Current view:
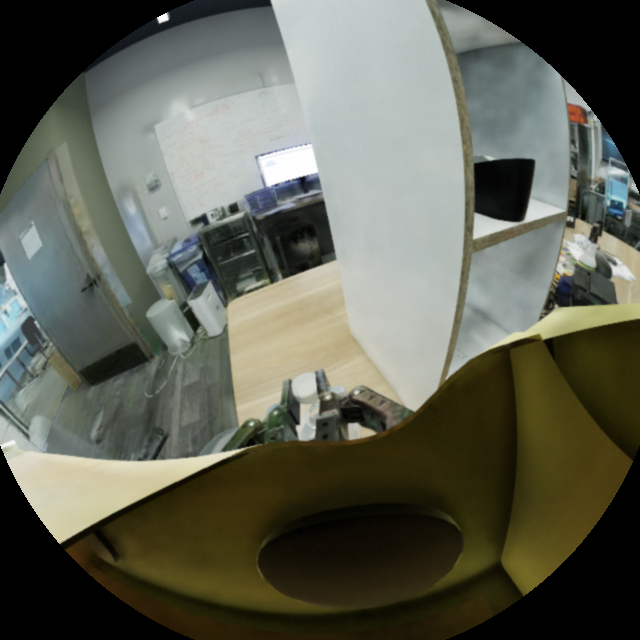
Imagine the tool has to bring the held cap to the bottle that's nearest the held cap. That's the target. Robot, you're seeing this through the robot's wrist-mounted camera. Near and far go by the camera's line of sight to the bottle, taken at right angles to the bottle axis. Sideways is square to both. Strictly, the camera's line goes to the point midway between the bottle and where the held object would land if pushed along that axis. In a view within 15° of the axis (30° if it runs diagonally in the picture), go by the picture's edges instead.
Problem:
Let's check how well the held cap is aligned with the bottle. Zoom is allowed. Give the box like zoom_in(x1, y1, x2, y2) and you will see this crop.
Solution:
zoom_in(270, 340, 370, 440)
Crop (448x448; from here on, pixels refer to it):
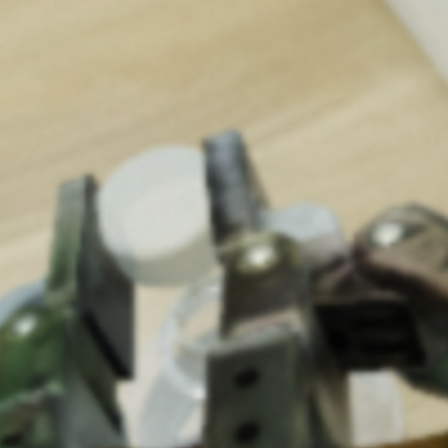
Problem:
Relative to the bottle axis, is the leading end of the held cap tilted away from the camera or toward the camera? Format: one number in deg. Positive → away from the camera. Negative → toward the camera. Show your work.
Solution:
If it were straight, the held cap would be seen about 37° from end-on
It's seen about 41° from end-on
Its tail end leans 41 - 37 = 4° away from the camera, so its leading end points toward the camera
Answer: -4
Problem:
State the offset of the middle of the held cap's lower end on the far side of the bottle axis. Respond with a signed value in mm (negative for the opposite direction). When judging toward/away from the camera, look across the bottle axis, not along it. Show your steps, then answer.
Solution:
Leading end at [176, 231], bottle at [216, 311]
Gap along the axis ≈ 24.3 mm
Pushed straight on, it lands at [205, 296]
Its miss has a component of 17.8 px away from the camera
Scale that way ≈ 4.08 px/mm
Offset = 17.8 / 4.08 = 4.4 mm
Answer: +4.4
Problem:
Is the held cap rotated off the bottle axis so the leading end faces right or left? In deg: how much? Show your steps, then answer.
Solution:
Leading end at [176, 231]
10 mm back along its center line: [158, 201]
If it were straight, that would be at [163, 201]
The difference has a component of 4.8 px left
At about 5.54 px/mm, that's 4.8 / 5.54 = 0.9 mm
Its tail end leans asin(0.9 / 10) = 5° that way, so its leading end points right
Answer: Right, 5°
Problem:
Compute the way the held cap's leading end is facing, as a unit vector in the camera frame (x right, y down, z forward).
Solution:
[0.31, 0.76, 0.57]
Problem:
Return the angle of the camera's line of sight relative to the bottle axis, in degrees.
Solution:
32°
